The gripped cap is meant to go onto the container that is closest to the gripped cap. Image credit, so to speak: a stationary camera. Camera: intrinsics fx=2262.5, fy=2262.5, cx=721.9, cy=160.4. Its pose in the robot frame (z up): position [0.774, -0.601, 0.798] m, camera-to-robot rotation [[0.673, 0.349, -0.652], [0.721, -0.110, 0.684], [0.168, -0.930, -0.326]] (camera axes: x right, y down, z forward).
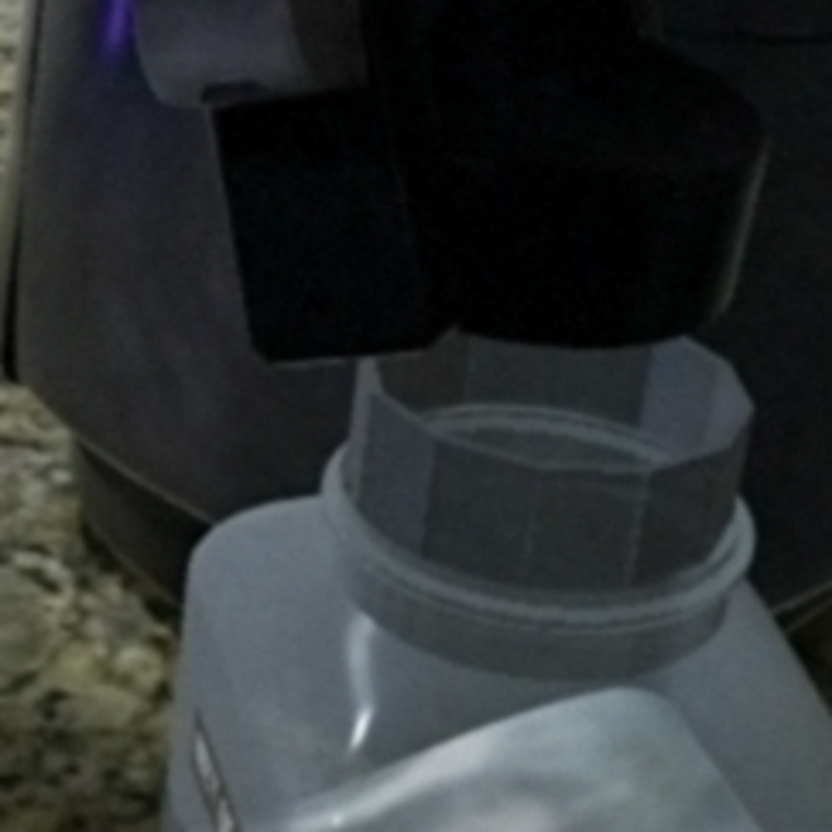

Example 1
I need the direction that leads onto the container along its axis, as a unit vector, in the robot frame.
[0.00, 0.00, -1.00]

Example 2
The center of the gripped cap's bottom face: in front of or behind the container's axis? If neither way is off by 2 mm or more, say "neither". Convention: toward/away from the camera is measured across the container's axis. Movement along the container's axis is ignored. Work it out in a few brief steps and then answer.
Bottom at (488, 231), container at (558, 376)
Gap along the axis ≈ 27.5 mm
Pushed straight on, it lands at (456, 452)
Its miss has a component of 90.1 px toward the viewer
Scale that way ≈ 3.7 px/mm
Offset = 90.1 / 3.7 = 24.4 mm
Final answer: In front

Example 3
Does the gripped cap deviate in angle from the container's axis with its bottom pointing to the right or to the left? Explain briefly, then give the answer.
Bottom at (488, 231)
10 mm back along its center line: (508, 149)
If it were straight, that would be at (501, 147)
The difference has a component of 7.6 px to the right
At about 9.2 px/mm, that's 7.6 / 9.2 = 0.8 mm
Its top leans asin(0.8 / 10) = 5° that way, so its bottom points to the left
Final answer: Left

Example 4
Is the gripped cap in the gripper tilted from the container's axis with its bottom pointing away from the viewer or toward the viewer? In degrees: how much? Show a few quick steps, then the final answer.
If it were straight, the gripped cap would be seen about 68° from end-on
It's seen about 67° from end-on
Its top leans 68 - 67 = 1° toward the viewer, so its bottom points away from the viewer
Final answer: Away, 1°

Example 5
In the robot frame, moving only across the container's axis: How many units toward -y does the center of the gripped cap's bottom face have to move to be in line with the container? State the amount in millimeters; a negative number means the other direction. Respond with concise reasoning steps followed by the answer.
Move to the right ≈ 10.6 mm, along [0.67, 0.75, 0.00]
Move away from the viewer ≈ 24.3 mm, along [-0.75, 0.67, 0.00]
y: 10.6 × 0.75 + 24.3 × 0.67 = 24.2 mm
Final answer: -24.2

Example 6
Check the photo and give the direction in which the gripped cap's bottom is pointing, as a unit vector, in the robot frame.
[-0.07, -0.05, -1.00]

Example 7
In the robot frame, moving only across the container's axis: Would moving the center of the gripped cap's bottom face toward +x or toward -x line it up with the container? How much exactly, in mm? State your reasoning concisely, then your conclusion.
Move to the right ≈ 10.6 mm, along [0.67, 0.75, 0.00]
Move away from the viewer ≈ 24.3 mm, along [-0.75, 0.67, 0.00]
x: 10.6 × 0.67 + 24.3 × -0.75 = -11.1 mm
Final answer: -x, 11.1 mm

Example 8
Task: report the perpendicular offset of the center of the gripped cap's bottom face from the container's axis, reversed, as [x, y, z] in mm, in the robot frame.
[-11.1, 24.1, 0.0]

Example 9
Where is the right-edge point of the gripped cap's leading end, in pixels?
(731, 287)

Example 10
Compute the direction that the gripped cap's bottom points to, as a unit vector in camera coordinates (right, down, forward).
[-0.25, 0.91, 0.33]
